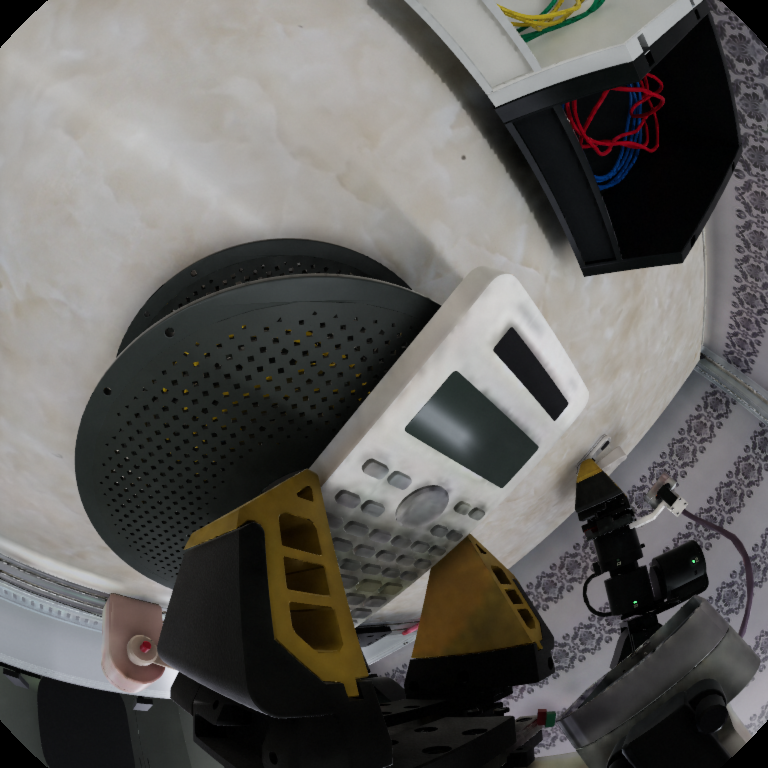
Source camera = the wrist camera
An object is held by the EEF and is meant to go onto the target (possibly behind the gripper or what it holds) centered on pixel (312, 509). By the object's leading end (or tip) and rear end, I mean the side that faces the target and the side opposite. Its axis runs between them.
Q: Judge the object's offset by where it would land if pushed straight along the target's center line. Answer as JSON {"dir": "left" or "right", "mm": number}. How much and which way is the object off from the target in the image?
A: {"dir": "right", "mm": 32.2}
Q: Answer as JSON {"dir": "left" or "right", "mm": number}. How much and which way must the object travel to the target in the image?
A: {"dir": "left", "mm": 32.2}
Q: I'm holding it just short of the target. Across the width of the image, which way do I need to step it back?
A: To the left.
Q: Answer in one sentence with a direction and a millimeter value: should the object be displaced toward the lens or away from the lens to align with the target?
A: It should be displaced 14.8 mm away from the lens.
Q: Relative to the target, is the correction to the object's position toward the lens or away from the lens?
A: Away from the lens
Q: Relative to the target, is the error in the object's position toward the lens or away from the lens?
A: Toward the lens
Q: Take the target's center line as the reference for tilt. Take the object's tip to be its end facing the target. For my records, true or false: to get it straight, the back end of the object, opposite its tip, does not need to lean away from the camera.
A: False
